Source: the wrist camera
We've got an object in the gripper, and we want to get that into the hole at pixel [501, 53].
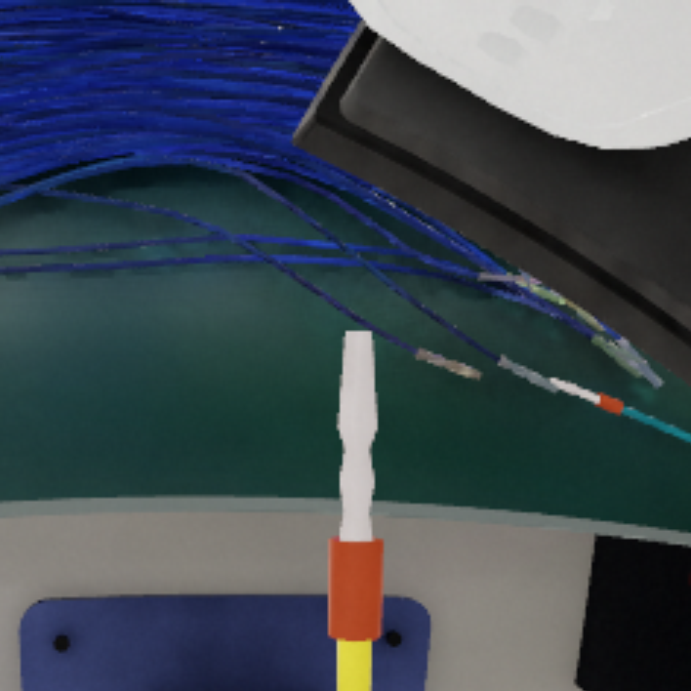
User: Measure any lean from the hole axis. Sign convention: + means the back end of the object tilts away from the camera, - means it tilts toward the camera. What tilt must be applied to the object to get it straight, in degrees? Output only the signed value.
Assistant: -5
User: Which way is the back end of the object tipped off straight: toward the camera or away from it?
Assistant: The back end is tipped away from the camera.
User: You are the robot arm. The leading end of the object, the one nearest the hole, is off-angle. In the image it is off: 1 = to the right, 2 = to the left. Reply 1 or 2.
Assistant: 2
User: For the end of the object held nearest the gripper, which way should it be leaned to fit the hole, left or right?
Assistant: left
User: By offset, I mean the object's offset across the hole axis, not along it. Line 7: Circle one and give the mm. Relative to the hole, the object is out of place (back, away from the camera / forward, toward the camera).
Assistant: Back, away from the camera, 6.9 mm
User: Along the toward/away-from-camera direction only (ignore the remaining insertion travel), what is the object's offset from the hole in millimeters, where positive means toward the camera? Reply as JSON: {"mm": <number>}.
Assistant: {"mm": -6.9}
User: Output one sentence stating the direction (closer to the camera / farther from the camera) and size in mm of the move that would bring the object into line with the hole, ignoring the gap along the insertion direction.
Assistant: Move it 6.9 mm closer to the camera.
